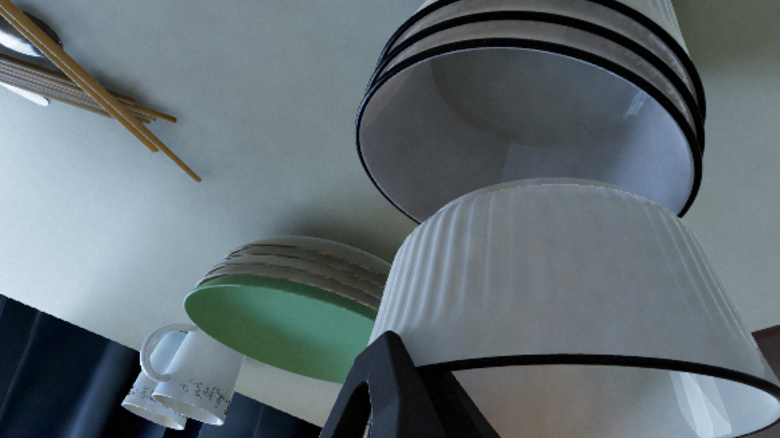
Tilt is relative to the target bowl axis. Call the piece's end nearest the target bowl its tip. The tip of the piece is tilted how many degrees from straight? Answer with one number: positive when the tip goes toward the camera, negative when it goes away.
+5°

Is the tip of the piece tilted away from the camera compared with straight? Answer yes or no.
no

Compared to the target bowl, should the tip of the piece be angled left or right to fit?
Right.

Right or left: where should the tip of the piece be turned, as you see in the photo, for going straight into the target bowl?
right

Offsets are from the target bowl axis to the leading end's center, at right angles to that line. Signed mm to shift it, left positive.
12 mm

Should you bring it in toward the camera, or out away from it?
In toward the camera

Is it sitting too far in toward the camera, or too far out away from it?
Too far out away from it

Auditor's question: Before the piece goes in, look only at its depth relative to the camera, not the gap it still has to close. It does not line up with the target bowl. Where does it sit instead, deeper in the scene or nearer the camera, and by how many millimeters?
Deeper in the scene, 2 mm
